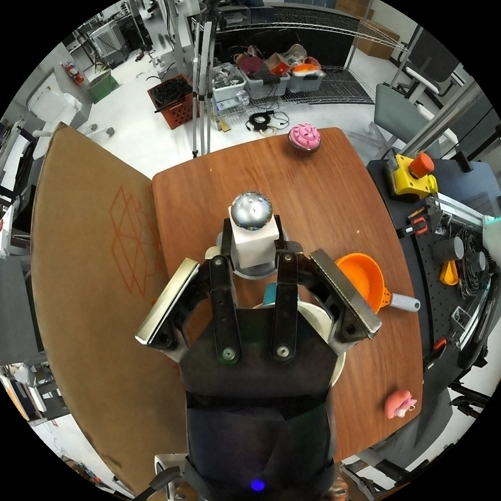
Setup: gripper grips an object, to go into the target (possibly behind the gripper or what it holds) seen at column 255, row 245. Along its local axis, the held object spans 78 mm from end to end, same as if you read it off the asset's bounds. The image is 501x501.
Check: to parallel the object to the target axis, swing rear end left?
No
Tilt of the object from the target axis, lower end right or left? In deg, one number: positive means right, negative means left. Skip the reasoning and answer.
2
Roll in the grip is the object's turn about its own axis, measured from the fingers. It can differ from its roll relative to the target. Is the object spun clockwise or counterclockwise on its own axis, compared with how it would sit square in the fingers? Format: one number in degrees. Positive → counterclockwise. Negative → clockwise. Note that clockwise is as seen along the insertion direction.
10
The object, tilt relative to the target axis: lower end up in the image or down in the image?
Down
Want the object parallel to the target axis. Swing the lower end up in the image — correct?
Yes
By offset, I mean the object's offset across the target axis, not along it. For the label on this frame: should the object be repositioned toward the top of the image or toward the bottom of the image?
Top
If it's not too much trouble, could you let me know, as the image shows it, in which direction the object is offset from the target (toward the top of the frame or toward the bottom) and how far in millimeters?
Toward the bottom of the frame, 2.7 mm
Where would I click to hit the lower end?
(255, 247)
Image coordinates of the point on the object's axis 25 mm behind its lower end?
(254, 237)
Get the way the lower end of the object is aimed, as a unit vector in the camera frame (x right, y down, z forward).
[0.06, 0.31, 0.95]
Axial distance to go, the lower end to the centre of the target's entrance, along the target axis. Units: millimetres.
Can't tell exactly when looking along the axis: probably 0 to 15 mm. A side view would settle it.
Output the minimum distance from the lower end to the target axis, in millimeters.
2.7
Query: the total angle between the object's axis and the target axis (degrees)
9
